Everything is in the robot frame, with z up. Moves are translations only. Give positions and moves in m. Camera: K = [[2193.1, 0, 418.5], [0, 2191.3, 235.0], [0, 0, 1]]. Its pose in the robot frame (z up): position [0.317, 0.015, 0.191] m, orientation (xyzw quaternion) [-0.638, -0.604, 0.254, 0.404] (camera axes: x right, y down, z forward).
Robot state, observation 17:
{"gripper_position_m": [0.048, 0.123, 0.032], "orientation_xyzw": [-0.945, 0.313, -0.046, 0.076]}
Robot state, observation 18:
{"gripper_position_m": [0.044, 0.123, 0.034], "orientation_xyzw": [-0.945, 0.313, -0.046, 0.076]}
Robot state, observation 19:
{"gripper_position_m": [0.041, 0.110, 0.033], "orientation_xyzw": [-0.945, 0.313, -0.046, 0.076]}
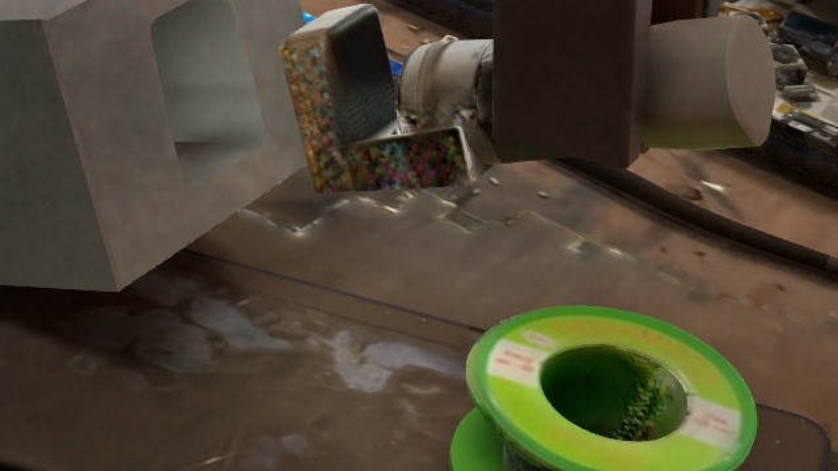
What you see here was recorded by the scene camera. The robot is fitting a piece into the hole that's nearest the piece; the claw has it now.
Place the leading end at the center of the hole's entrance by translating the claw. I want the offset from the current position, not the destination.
[-0.017, -0.016, -0.009]

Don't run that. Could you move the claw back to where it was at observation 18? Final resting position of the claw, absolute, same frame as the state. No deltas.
[0.044, 0.123, 0.034]
